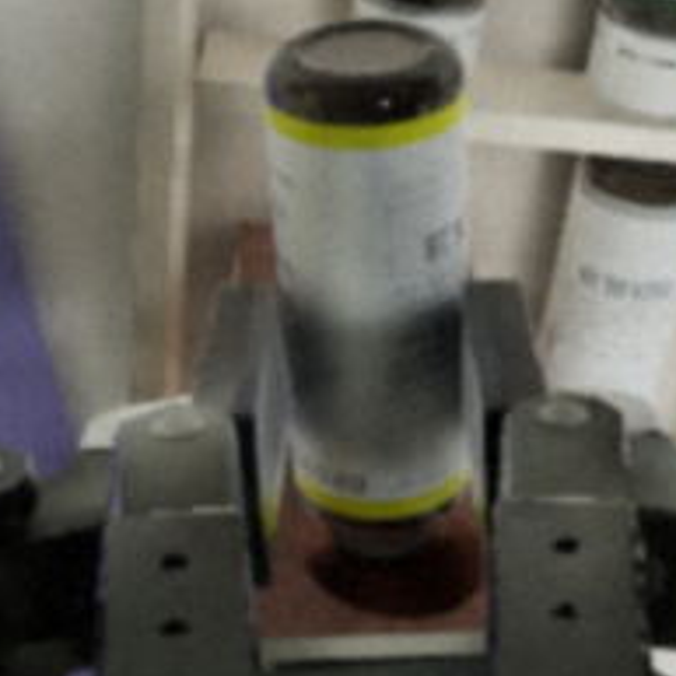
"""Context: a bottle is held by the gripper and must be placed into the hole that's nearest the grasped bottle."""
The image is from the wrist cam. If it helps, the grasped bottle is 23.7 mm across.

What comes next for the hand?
Swing the bottle's tail end 10.0 degrees to the right, pivoting on its leading end. Shift the bottle 2.2 mm to the right. Then slide it straight in.
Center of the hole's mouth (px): x=394, y=552
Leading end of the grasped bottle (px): x=384, y=519
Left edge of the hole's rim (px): x=302, y=535
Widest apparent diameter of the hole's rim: 187 px
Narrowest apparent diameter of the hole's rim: 123 px
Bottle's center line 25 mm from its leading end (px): x=377, y=368
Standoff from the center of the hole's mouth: 6.0 mm
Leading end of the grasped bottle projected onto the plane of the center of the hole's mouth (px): x=378, y=552
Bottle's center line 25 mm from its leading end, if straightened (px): x=410, y=372
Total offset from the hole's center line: 2.3 mm
